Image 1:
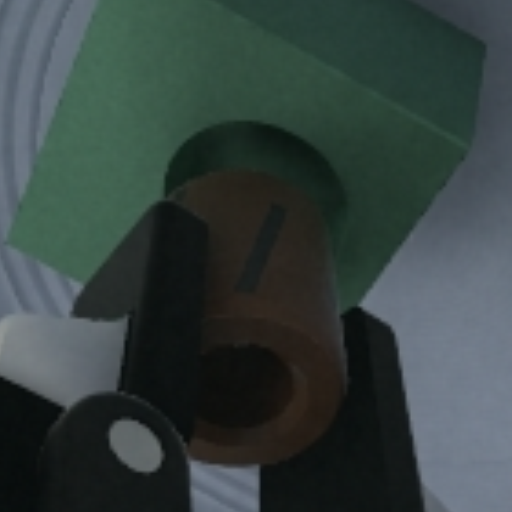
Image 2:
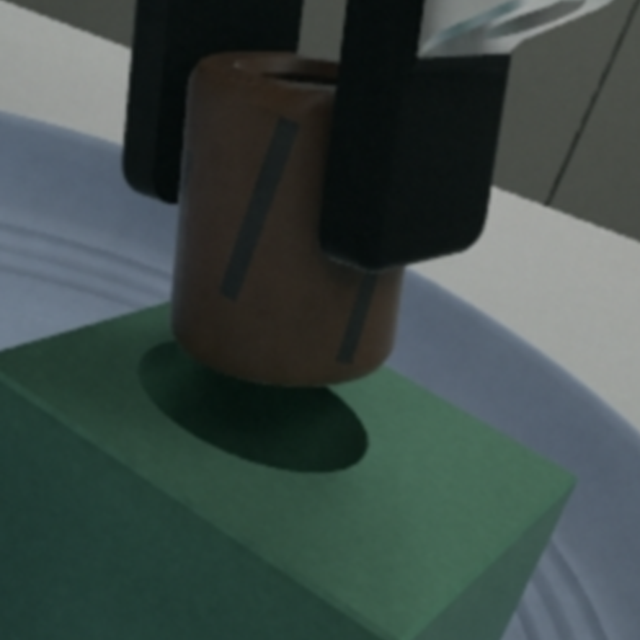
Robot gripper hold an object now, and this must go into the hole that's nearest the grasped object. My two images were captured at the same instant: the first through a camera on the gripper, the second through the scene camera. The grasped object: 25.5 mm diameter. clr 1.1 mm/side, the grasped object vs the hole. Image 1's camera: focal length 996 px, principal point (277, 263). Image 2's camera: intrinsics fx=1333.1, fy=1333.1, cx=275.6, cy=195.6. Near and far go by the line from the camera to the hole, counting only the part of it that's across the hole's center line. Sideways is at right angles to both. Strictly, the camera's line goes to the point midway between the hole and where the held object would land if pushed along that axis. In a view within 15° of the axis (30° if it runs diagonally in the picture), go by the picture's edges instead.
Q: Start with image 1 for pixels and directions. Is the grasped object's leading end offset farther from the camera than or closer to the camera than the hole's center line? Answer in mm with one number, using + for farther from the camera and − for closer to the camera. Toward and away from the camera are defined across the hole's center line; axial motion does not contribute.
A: 2
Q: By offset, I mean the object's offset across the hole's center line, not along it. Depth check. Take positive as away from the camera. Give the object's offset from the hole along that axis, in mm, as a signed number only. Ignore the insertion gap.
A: +2
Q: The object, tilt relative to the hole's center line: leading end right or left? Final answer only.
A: Left
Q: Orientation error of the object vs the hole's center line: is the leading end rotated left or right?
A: Left
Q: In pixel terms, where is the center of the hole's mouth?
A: (254, 207)
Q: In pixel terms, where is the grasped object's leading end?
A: (238, 241)
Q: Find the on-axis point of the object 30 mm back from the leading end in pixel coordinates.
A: (238, 387)
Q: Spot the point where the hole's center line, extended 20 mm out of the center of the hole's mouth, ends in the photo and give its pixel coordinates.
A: (217, 285)
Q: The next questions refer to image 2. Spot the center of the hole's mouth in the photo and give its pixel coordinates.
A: (254, 402)
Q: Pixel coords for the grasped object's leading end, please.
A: (280, 345)
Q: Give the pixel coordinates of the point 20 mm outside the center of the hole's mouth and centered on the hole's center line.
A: (315, 246)
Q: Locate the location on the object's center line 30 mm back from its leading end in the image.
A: (307, 85)
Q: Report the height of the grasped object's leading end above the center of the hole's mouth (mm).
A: 7 mm
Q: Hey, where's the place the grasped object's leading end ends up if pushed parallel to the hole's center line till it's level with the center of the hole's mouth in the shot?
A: (259, 398)
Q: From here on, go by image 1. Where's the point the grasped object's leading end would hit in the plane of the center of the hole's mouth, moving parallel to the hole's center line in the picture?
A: (250, 216)
